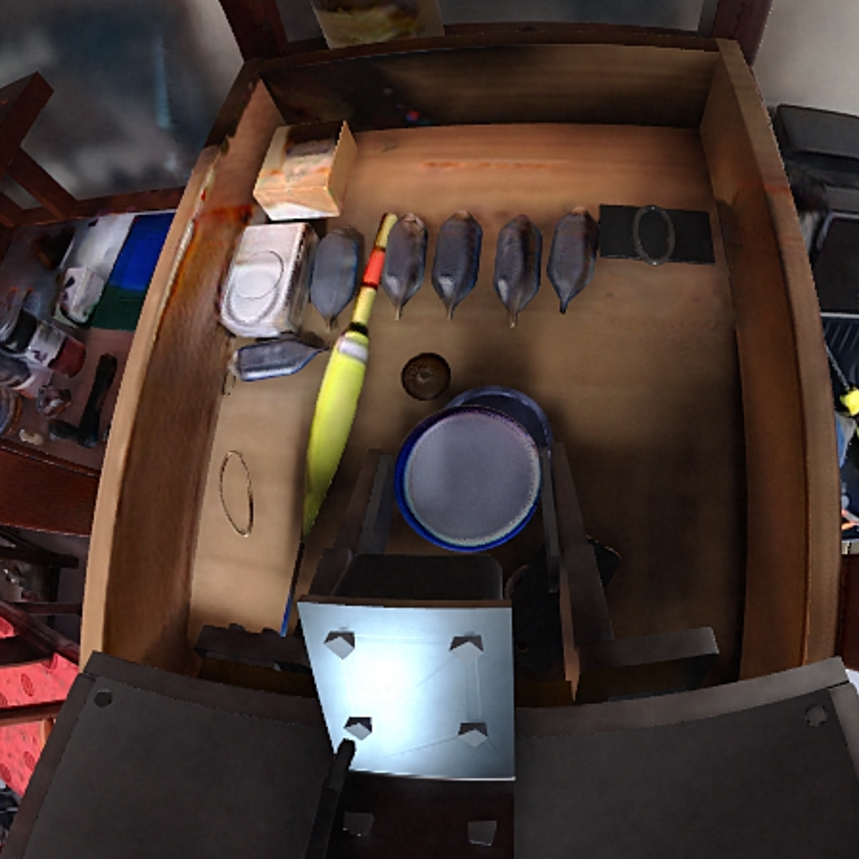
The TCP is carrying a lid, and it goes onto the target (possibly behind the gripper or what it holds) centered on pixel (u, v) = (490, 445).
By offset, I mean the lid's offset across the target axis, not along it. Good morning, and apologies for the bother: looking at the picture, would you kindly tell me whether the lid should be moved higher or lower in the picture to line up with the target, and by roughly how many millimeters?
Higher, by 14 mm

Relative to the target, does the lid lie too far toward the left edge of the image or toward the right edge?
It lies too far toward the left edge.
